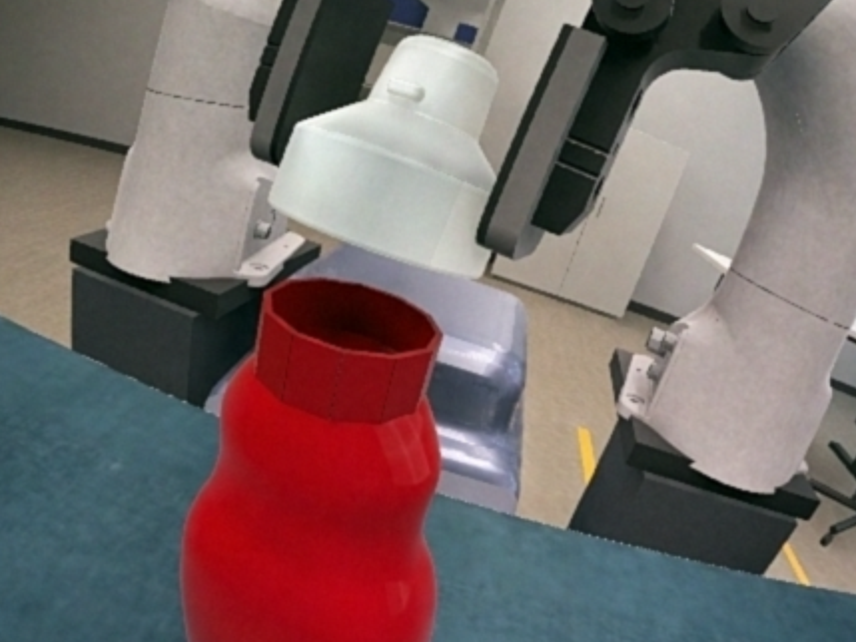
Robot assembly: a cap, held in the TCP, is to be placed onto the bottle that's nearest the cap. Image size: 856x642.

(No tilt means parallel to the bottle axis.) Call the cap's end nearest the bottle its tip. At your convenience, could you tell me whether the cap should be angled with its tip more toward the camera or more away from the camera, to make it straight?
Away
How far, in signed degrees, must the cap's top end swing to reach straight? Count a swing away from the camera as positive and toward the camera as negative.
-7.8°
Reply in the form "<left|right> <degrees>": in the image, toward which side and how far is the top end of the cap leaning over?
right 5.4
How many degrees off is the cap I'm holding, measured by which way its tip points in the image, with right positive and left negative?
-5.4°
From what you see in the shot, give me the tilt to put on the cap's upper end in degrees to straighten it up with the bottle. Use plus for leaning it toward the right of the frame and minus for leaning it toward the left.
-5.4°
